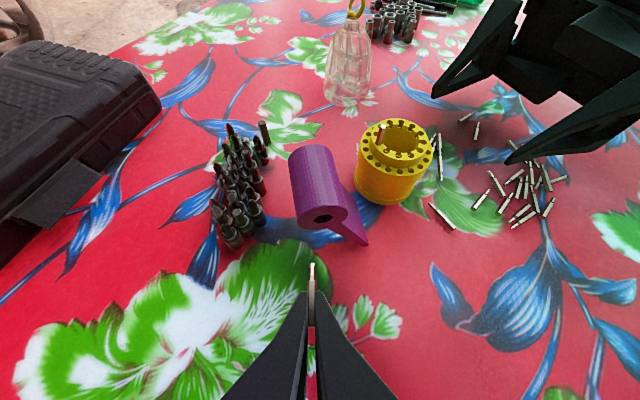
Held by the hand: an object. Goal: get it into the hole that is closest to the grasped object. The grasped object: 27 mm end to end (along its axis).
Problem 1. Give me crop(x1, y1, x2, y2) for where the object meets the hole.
crop(230, 190, 390, 350)
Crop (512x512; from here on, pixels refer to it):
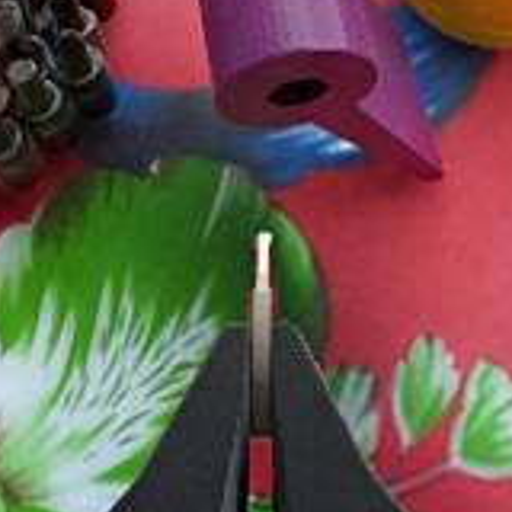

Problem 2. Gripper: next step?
Tilt the object's tail end 10.3° right and 3.7° farther from the camera, pivoting on its leading end. Move the object 9 mm right. Then push it straight in.
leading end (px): (263,233)
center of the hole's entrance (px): (297,92)
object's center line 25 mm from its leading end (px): (260,420)
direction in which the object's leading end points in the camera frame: [0.00, -0.84, 0.55]
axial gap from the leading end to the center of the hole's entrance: 21 mm
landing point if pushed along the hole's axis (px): (241,108)
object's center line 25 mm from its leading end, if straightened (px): (295,418)
